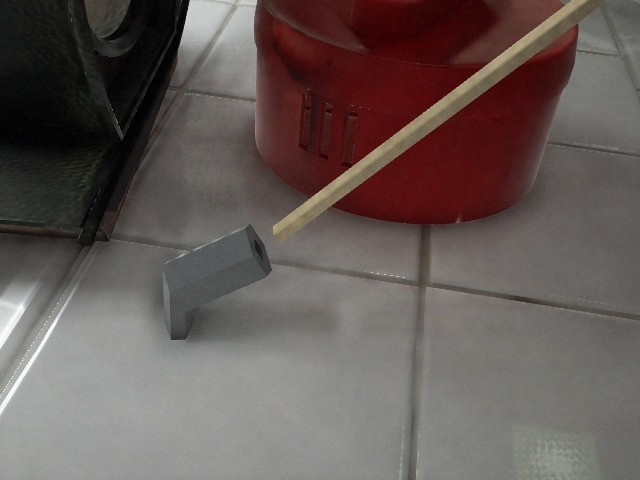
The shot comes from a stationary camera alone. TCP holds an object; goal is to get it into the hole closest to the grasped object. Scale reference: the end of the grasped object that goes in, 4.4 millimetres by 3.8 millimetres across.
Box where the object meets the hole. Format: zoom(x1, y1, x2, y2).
zoom(190, 160, 380, 350)
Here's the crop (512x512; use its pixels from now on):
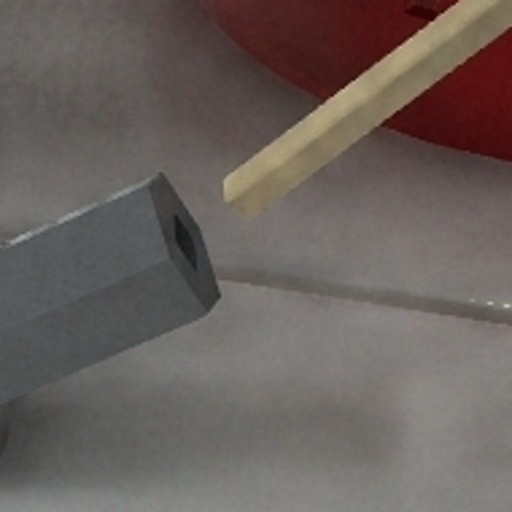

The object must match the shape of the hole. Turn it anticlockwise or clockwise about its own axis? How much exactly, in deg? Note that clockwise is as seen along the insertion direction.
Hard to tell from this view: somewhere between 17° clockwise and 13° anticlockwise. A closer look or another angle would help.

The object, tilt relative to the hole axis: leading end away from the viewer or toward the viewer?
Away

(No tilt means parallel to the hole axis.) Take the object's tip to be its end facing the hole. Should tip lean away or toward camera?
toward

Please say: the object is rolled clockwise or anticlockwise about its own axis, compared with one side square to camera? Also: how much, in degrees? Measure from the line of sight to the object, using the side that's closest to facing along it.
Unclear from this view: somewhere between 10° anticlockwise and 40° anticlockwise. I'd look again from closer, or from another side.

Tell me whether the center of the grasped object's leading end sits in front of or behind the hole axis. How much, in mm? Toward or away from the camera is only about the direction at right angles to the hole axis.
In front, 0.5 mm

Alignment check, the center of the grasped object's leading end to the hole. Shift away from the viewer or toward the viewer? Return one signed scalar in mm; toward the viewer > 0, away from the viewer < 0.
-0.5

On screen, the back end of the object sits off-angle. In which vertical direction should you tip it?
Down

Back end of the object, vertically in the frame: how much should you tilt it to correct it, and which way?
12°, down
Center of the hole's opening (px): (185, 242)
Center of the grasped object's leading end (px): (236, 200)
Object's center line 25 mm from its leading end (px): (422, 60)
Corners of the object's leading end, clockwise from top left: (222, 177), (246, 198), (249, 223), (225, 202)
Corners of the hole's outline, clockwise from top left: (173, 209), (194, 242), (197, 275), (175, 242)
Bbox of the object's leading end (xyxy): [222, 177, 249, 223]
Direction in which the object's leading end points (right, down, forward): [-0.76, 0.56, 0.32]
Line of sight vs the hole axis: 76°
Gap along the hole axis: 6.9 mm
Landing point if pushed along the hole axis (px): (176, 226)
